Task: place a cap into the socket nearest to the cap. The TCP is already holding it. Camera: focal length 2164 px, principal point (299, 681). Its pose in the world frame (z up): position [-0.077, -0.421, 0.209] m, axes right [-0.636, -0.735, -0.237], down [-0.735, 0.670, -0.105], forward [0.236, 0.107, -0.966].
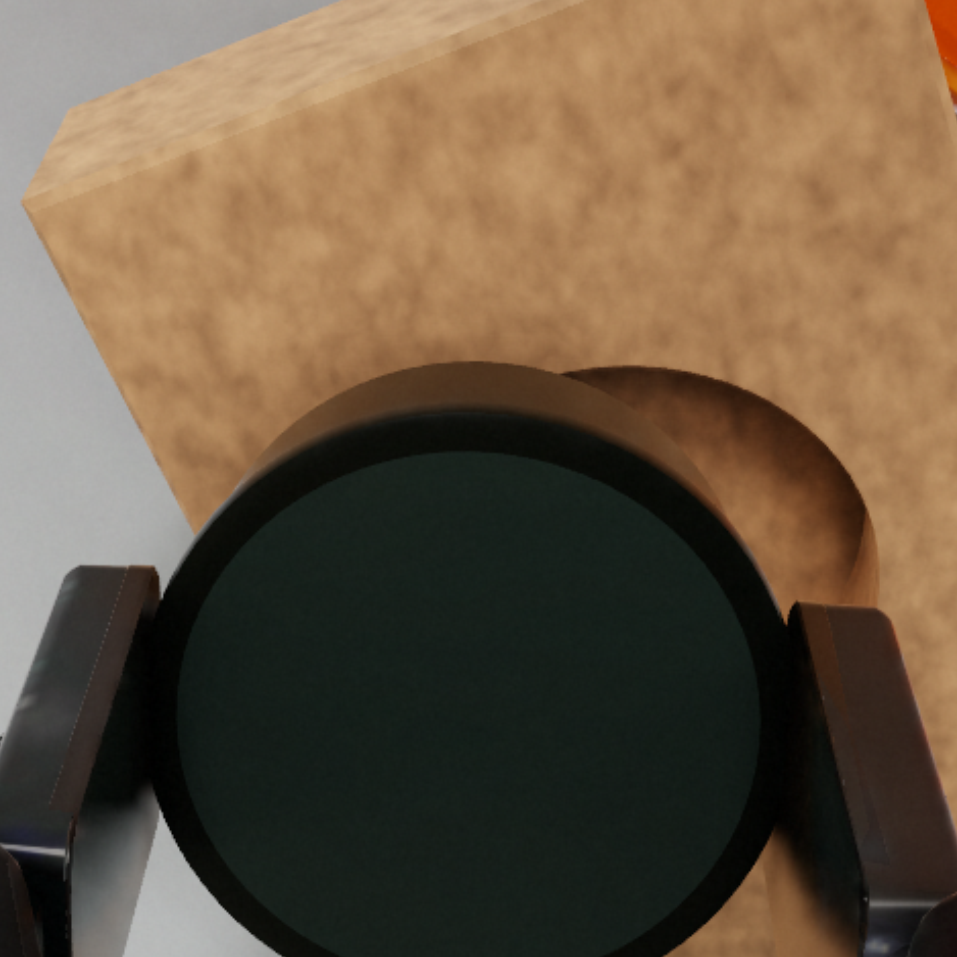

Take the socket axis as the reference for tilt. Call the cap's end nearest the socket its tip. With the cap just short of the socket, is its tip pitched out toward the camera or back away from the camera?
Back away from the camera
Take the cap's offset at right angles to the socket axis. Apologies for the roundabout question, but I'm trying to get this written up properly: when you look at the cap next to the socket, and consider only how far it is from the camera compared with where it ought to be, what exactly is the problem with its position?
It's too close to the camera
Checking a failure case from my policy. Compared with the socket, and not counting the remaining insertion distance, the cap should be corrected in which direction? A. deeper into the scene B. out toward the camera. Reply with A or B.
A
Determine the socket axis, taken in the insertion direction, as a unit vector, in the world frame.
[0.55, -0.38, -0.75]
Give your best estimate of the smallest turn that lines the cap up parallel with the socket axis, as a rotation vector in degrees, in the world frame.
[-9, -9, -2]
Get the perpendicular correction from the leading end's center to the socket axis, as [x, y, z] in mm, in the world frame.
[-12.5, -4.1, -7.0]
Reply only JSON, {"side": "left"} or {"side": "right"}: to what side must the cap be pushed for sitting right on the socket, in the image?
{"side": "right"}
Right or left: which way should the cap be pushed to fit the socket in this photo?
It should be pushed to the right.
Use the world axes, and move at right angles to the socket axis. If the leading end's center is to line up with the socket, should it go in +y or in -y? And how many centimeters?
0.41 cm -y
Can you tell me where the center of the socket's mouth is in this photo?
(620, 592)
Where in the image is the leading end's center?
(471, 629)
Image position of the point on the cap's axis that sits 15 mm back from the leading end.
(466, 703)
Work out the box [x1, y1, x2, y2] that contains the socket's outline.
[370, 366, 879, 791]
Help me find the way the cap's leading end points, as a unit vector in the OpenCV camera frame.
[0.10, -0.38, 0.92]
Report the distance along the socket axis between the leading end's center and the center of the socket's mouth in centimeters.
1.87 cm
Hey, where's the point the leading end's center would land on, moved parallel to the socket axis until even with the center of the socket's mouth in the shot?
(480, 508)
